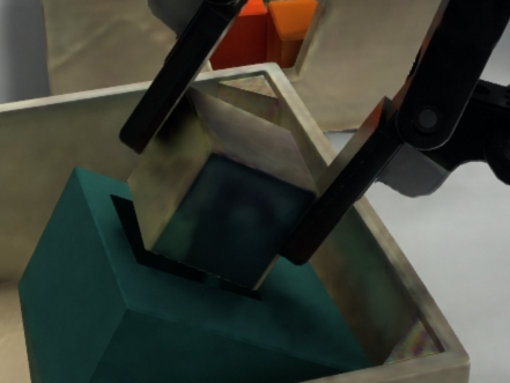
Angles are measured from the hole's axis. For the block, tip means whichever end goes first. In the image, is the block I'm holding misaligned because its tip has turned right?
No
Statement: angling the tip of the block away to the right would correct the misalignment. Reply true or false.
true
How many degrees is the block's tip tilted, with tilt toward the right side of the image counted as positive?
-4°
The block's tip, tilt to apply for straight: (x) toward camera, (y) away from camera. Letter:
x
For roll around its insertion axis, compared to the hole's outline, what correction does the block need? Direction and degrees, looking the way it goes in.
Counterclockwise 2°
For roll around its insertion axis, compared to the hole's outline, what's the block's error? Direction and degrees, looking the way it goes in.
Clockwise 2°
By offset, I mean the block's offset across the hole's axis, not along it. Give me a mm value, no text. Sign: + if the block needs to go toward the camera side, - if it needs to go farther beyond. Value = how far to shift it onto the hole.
-3.1
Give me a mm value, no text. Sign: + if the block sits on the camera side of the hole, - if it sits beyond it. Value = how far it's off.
3.1
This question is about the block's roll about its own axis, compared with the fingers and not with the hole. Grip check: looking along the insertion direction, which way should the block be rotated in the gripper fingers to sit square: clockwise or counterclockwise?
Clockwise
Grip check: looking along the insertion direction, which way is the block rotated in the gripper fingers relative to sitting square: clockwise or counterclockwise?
Counterclockwise
